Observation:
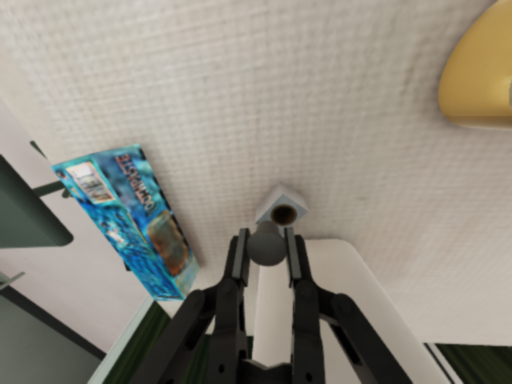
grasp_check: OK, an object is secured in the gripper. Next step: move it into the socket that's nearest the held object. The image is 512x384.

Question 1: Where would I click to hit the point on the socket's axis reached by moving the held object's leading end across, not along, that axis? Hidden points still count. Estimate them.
[286, 233]

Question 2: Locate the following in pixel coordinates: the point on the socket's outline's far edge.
[283, 224]

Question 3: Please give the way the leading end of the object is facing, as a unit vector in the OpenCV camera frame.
[0.10, -0.32, 0.94]

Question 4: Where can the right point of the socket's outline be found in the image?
[294, 214]

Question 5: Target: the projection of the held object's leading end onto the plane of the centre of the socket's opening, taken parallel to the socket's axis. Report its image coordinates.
[267, 212]

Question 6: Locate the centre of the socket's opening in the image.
[283, 215]

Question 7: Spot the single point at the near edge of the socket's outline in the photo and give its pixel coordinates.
[283, 206]

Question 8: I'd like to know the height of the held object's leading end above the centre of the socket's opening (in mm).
27 mm

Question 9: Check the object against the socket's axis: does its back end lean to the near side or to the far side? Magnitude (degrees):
near side, 8.7°

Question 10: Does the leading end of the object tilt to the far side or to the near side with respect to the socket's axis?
far side

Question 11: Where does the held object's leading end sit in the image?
[267, 230]

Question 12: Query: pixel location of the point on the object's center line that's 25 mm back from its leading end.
[266, 248]

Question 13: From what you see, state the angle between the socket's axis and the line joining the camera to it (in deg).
36.5°
